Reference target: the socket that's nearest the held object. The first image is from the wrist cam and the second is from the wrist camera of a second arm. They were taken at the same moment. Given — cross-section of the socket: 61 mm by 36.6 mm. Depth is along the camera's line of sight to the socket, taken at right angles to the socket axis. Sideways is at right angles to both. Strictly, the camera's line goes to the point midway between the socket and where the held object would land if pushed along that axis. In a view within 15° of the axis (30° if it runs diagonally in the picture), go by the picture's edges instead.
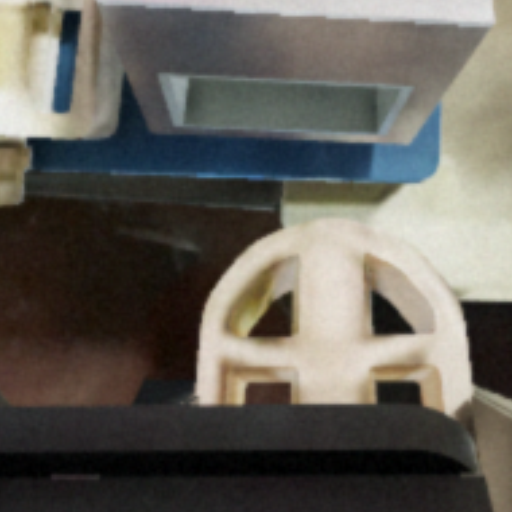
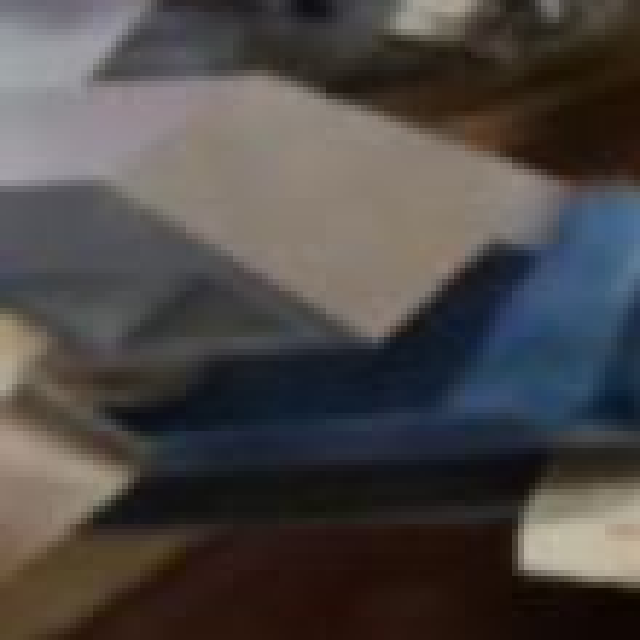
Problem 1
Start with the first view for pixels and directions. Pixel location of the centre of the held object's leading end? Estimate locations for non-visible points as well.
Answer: (330, 238)

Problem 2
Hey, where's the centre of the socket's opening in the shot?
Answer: (284, 108)

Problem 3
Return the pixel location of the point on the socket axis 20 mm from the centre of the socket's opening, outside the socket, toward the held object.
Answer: (281, 176)

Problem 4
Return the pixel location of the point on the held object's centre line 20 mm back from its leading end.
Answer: (331, 319)

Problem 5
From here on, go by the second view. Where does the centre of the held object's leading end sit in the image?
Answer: (55, 405)

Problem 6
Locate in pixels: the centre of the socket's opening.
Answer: (150, 306)

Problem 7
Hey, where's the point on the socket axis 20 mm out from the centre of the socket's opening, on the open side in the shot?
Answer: (76, 362)

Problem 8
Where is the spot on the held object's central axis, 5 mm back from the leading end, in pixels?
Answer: (33, 420)

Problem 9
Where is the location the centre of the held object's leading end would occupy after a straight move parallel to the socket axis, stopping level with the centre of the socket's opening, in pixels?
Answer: (190, 301)

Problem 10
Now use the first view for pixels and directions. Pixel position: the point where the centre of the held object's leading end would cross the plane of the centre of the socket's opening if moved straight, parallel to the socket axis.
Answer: (331, 108)

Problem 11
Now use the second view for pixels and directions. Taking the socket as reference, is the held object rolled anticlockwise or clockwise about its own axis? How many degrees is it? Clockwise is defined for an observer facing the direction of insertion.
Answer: 6 degrees anticlockwise

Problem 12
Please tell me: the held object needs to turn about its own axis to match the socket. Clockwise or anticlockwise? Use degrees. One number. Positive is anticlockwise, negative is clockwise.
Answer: -6

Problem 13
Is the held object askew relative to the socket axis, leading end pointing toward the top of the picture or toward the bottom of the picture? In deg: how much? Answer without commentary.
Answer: 5 degrees down

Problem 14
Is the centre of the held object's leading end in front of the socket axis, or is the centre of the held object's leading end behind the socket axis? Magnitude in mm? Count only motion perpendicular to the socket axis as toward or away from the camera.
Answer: 12.6 mm in front

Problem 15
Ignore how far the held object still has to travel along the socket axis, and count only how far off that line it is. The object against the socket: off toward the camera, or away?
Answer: toward the camera
